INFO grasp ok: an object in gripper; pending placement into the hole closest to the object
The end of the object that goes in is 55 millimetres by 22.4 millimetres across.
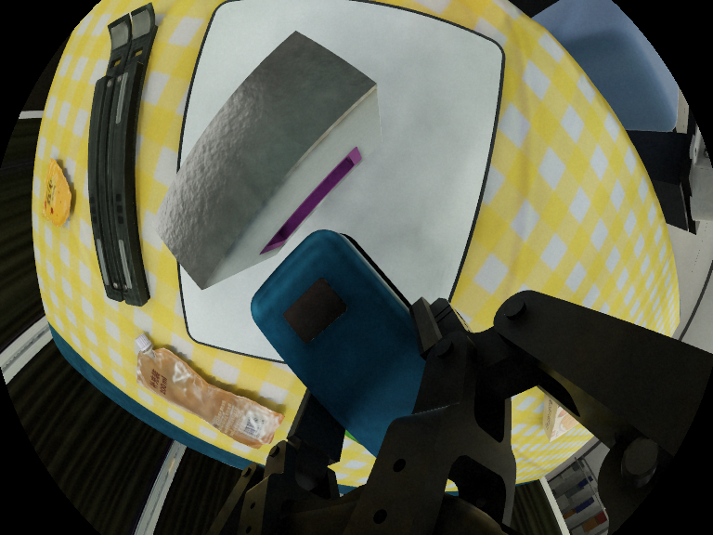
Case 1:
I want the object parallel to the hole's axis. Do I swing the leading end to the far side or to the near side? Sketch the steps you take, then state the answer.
If it were straight, the object would be seen about 84° from end-on
It's seen about 72° from end-on
Its back end leans 84 - 72 = 12° to the near side, so its leading end points to the far side
=> Near side

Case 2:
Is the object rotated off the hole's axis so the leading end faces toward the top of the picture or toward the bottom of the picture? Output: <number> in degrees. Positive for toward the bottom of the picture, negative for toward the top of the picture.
-5

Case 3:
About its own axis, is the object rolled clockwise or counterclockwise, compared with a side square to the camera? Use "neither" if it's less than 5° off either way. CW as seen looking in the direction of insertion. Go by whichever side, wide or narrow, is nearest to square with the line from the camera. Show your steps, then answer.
Across its leading end, its midline runs from (262,294) to (323,230)
Square to the camera, that would run from (253,294) to (328,234)
So it's rolled about 25° counterclockwise
=> Counterclockwise

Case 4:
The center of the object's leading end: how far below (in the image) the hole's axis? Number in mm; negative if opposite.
27.1

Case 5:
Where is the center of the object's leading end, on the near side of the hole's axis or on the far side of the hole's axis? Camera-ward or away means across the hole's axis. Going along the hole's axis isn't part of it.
Near side

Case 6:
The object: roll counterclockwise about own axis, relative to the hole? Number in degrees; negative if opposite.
0

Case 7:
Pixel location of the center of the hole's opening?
(311,202)

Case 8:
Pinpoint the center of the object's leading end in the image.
(290,264)

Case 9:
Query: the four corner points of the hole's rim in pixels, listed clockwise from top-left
(348,155), (355,164), (285,240), (266,246)

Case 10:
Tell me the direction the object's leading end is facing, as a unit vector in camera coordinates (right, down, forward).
[-0.65, -0.75, 0.14]

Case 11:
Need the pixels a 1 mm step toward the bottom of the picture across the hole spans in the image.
2.1

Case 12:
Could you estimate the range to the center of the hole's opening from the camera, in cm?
12.5 cm

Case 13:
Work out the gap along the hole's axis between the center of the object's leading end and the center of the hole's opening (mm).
14.8 mm

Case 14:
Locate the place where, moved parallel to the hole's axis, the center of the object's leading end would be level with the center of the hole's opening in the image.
(267,241)
